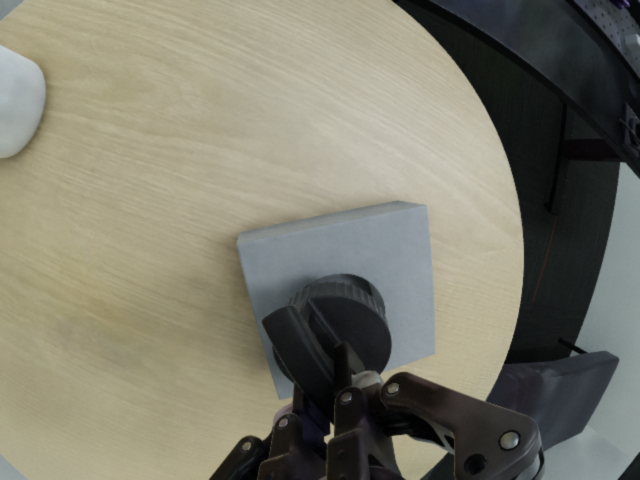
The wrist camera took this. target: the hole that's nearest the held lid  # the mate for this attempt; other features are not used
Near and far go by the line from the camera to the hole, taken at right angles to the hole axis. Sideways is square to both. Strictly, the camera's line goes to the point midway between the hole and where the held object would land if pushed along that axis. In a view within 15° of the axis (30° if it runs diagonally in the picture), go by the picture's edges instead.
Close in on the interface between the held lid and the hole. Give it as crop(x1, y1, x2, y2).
crop(170, 180, 430, 440)
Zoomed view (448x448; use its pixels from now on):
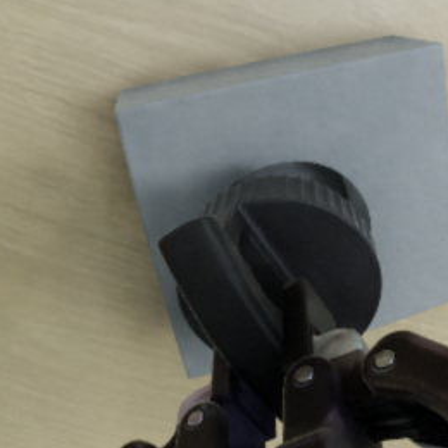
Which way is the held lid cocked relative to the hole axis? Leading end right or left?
right
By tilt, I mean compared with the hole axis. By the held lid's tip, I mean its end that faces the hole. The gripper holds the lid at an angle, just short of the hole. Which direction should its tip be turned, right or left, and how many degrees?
Left, 13 degrees
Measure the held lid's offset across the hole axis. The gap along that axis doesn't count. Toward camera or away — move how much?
8.6 mm away from the camera.
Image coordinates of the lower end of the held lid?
x=279, y=263
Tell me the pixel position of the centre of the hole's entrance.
x=289, y=244
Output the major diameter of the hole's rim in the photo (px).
174 px
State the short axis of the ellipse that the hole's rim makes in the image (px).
151 px
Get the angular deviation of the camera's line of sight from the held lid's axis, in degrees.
29°
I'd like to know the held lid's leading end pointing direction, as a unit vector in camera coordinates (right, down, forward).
[0.04, -0.21, 0.98]
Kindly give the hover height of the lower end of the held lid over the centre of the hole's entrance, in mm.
23.6 mm
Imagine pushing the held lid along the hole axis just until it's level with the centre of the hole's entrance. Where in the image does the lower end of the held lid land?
x=265, y=236
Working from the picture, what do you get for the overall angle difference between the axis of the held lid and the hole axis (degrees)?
14°
